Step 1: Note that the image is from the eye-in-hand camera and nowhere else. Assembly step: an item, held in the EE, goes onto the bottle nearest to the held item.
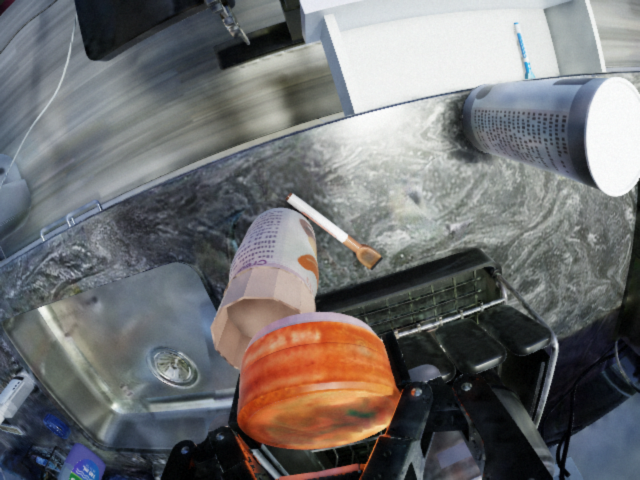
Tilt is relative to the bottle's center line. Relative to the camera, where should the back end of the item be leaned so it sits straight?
Toward the camera

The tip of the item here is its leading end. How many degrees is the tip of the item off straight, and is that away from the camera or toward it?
13°, toward the camera

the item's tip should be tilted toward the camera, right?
no

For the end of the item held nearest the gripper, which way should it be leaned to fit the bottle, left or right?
left

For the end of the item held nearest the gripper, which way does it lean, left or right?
right

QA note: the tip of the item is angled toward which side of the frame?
Left

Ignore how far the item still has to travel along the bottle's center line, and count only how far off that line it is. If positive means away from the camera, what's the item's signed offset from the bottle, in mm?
-19 mm

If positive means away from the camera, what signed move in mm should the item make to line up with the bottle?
+19 mm

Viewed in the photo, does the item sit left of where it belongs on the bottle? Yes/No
No

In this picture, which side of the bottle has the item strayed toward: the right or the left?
It has strayed toward the right.
